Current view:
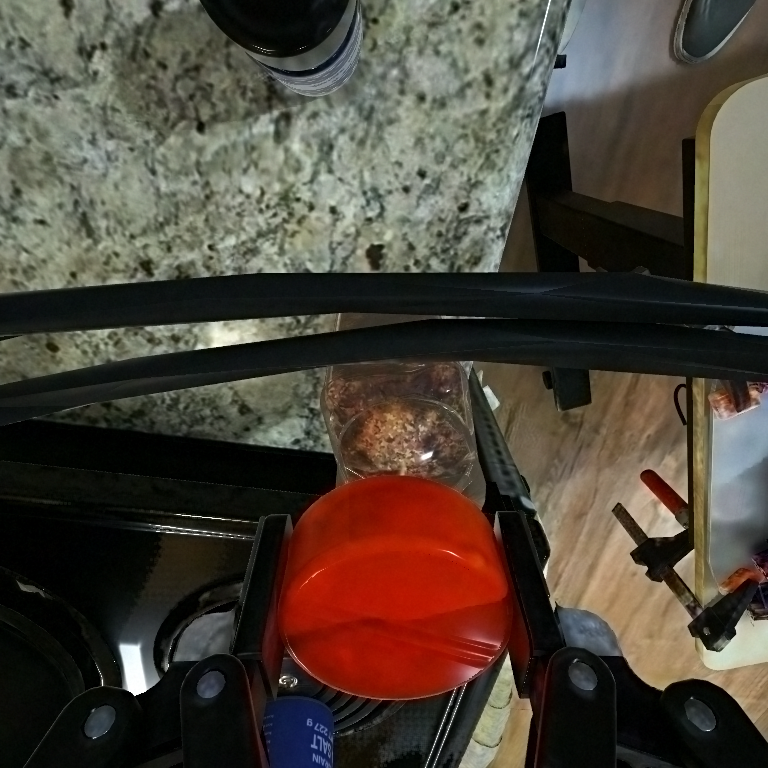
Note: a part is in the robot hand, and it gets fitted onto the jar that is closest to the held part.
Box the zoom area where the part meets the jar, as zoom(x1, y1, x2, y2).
zoom(170, 230, 580, 640)
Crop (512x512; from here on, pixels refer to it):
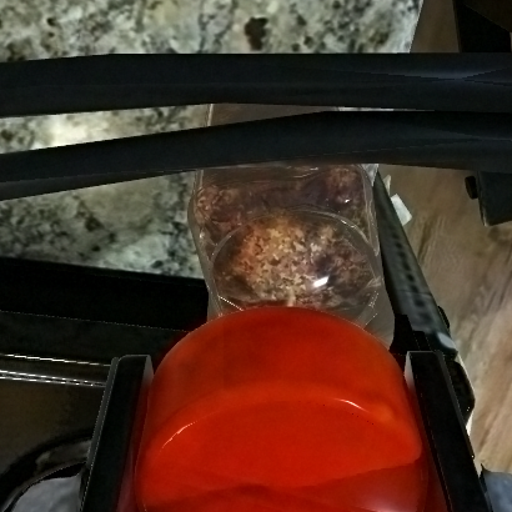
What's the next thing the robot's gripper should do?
Move the part 6.6 mm to the right and 5.7 mm further from the camera. Then push it straight on.
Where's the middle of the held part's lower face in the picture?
[278, 410]
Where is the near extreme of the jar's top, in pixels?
[294, 252]
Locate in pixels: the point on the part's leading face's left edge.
[149, 418]
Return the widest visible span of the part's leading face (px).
260
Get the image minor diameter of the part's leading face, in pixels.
191
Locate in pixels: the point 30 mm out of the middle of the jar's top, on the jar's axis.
[309, 422]
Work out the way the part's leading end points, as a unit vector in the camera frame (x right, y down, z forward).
[-0.01, -0.45, 0.89]
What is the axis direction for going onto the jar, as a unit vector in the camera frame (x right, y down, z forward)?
[-0.02, -0.46, 0.89]
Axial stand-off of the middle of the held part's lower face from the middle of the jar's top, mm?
31.0 mm
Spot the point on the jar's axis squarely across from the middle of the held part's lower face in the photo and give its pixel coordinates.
[310, 426]
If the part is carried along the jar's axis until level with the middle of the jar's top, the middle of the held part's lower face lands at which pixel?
[274, 318]
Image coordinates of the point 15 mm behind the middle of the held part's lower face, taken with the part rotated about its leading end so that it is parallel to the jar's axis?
[282, 469]
